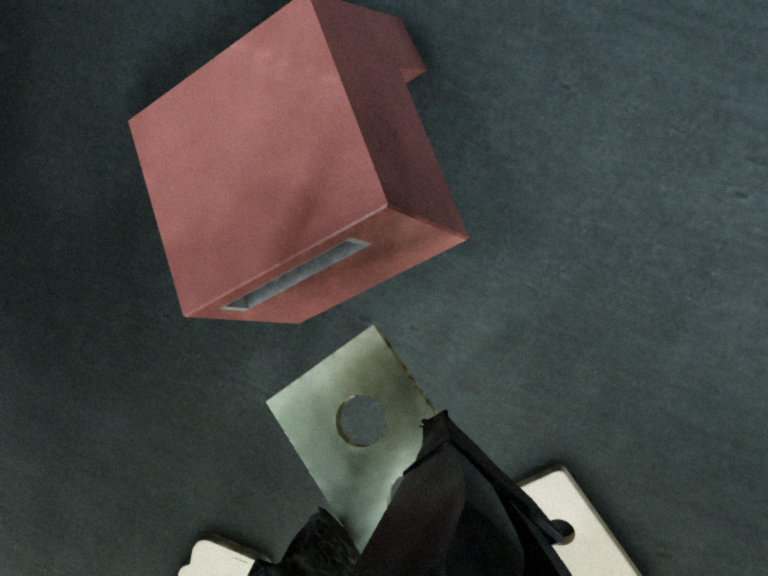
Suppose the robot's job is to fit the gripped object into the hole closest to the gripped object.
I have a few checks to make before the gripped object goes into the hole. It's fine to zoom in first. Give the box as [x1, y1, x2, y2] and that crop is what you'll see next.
[80, 120, 520, 560]
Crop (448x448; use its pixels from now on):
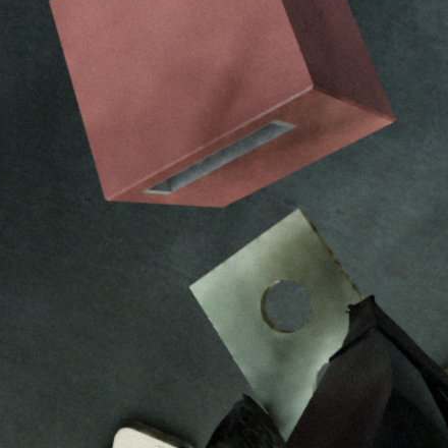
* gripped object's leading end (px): (245, 247)
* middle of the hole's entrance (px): (217, 159)
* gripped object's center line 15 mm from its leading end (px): (283, 304)
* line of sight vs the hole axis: 72°
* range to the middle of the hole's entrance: 15.8 cm
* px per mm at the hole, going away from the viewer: 1.4
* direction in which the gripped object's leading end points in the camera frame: [-0.56, -0.80, 0.22]
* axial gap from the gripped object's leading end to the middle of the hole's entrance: 20.5 mm
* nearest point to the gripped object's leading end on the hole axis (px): (246, 245)
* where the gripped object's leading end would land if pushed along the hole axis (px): (217, 163)
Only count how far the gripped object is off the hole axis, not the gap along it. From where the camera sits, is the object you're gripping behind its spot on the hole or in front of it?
Behind
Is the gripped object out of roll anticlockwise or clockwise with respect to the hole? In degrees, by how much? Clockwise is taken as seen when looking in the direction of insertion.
14° clockwise
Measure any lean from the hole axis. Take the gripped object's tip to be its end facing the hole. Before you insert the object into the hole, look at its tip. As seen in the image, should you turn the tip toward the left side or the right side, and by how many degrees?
The right side, 14 degrees
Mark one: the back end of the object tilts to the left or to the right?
right
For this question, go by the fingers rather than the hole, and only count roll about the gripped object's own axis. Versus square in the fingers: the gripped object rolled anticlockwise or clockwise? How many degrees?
15° clockwise
